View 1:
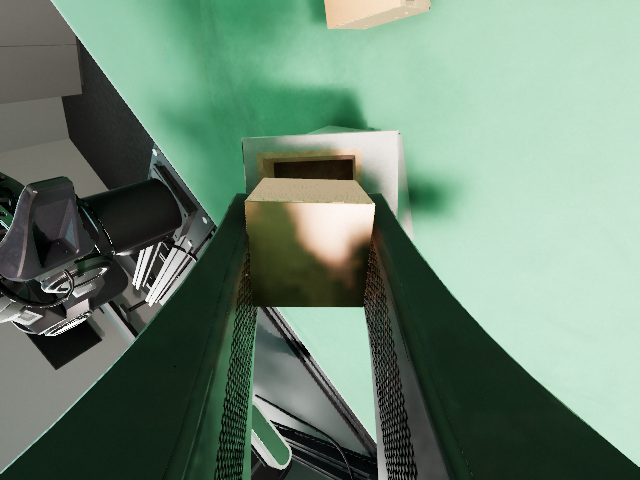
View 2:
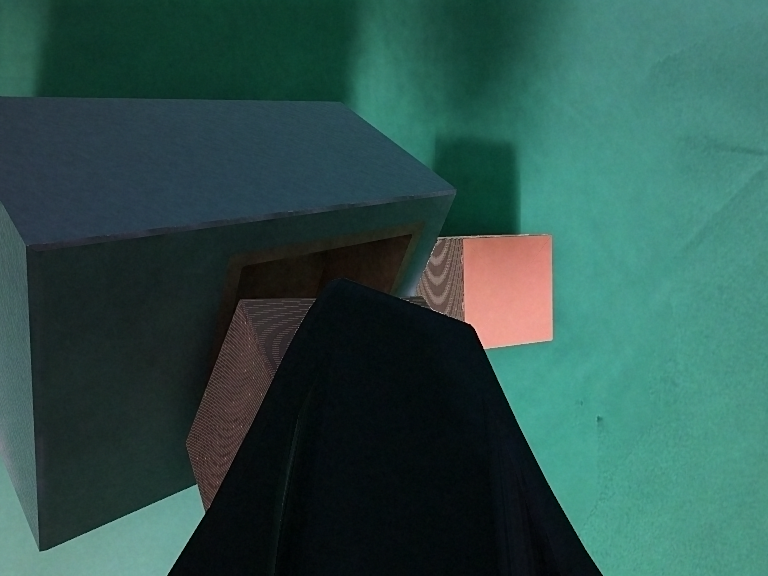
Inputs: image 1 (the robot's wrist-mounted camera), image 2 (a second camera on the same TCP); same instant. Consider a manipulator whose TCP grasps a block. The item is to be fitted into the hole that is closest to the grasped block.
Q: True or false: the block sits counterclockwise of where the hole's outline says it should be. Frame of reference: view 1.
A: False.
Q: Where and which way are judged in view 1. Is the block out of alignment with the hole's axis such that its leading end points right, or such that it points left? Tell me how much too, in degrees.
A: left, 5 degrees
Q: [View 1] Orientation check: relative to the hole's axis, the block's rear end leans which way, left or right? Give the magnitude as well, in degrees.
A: right, 5 degrees
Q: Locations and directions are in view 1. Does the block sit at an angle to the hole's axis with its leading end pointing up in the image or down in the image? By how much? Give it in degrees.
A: up, 12 degrees
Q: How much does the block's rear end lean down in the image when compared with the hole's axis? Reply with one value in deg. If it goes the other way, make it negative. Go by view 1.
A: 12
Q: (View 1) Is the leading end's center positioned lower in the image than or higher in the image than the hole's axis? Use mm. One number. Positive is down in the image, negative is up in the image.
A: 6.3
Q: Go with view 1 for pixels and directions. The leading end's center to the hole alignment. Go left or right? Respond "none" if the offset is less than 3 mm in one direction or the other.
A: none
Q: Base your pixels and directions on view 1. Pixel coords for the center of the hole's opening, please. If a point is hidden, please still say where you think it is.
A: (310, 202)
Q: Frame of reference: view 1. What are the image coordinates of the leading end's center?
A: (309, 221)
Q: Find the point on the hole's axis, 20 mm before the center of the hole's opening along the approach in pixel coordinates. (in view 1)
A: (304, 205)
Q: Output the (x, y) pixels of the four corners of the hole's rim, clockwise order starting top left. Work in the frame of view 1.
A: (262, 158), (355, 154), (356, 243), (269, 245)
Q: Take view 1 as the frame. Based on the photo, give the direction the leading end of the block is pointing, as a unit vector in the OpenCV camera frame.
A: [-0.04, -0.39, 0.92]
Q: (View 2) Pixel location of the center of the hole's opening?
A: (312, 330)
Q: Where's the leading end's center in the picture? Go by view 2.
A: (304, 368)
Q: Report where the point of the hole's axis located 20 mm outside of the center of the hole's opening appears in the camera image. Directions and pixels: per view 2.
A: (388, 416)
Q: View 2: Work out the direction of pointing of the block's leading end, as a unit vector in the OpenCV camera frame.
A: [-0.43, -0.69, 0.58]
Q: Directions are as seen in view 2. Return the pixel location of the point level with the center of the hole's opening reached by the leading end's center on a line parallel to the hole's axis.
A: (280, 339)
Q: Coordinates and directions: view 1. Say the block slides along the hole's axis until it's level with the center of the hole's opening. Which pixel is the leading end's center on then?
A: (310, 219)
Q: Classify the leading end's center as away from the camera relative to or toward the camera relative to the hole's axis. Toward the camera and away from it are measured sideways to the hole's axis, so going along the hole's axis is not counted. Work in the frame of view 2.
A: toward
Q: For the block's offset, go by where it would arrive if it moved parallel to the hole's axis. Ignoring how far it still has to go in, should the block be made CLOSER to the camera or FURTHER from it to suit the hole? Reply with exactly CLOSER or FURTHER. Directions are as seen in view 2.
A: FURTHER
